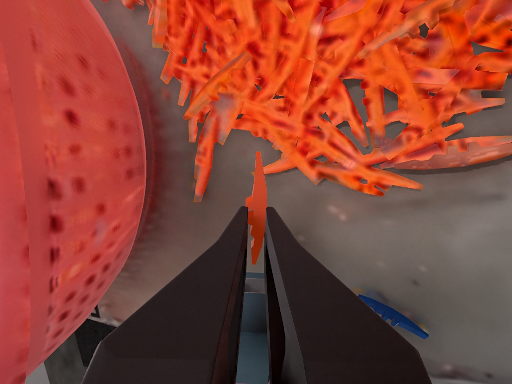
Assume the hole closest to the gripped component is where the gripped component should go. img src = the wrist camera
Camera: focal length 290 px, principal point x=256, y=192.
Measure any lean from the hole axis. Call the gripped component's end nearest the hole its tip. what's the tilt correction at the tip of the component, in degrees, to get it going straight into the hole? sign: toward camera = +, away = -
-9.1°

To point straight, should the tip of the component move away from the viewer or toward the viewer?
away

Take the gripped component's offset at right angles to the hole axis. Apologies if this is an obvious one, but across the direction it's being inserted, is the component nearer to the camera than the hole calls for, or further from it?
nearer

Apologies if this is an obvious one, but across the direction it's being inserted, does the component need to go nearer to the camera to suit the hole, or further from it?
further

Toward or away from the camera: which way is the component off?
Toward the camera
